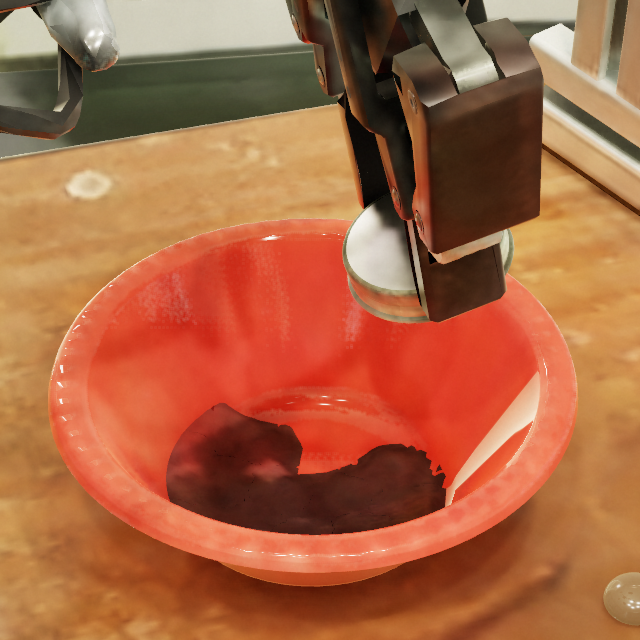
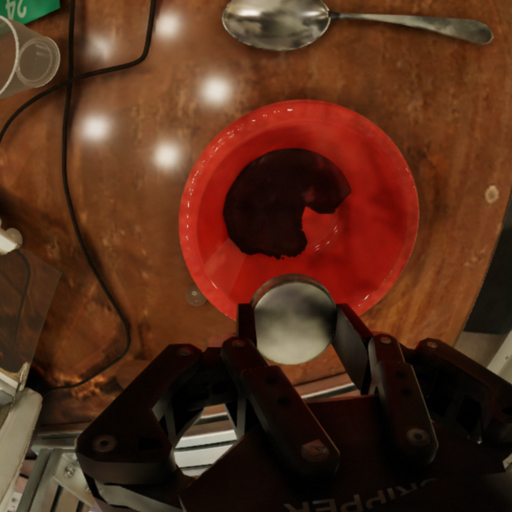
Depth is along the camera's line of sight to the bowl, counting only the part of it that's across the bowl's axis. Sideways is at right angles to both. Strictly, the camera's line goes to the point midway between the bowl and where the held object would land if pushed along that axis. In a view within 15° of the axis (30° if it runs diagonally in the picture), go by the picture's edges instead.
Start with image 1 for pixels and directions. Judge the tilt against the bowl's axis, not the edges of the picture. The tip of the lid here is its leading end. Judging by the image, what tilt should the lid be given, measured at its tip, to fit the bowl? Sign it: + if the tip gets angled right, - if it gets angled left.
-16°
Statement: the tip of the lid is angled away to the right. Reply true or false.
true
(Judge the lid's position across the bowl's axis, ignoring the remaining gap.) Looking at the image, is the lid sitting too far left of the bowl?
No
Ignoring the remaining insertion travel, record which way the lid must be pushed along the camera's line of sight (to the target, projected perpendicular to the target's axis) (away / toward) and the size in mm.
Away, 1.3 mm
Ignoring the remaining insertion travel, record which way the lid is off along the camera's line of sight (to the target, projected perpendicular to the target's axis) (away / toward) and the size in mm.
Toward, 1.3 mm
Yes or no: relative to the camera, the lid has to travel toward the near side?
No
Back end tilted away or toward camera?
toward
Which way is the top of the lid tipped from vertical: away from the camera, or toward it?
toward
